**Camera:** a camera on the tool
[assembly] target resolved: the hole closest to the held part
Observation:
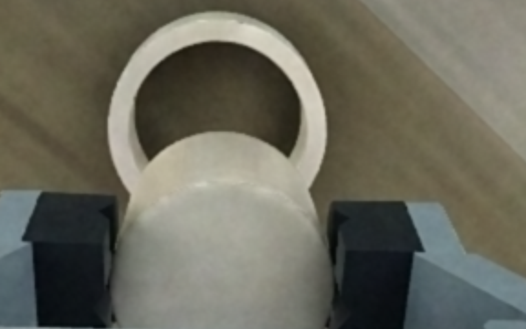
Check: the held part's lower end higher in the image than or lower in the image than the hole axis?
Lower
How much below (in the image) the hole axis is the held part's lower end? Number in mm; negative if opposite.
7.6
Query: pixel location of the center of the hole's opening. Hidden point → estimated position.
(217, 132)
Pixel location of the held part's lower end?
(221, 221)
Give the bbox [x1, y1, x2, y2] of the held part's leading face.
[127, 130, 313, 306]
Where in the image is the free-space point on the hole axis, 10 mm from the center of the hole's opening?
(217, 145)
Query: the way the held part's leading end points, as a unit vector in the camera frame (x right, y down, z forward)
[-0.06, -0.33, 0.94]
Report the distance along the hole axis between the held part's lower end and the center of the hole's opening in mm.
Unclear from nearly end-on: probably 16 to 35 mm. A look from the side would settle it.
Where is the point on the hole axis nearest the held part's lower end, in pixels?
(216, 174)
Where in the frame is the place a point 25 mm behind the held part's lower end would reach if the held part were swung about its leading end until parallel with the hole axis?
(220, 279)
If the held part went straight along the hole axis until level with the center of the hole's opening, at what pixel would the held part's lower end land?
(221, 172)
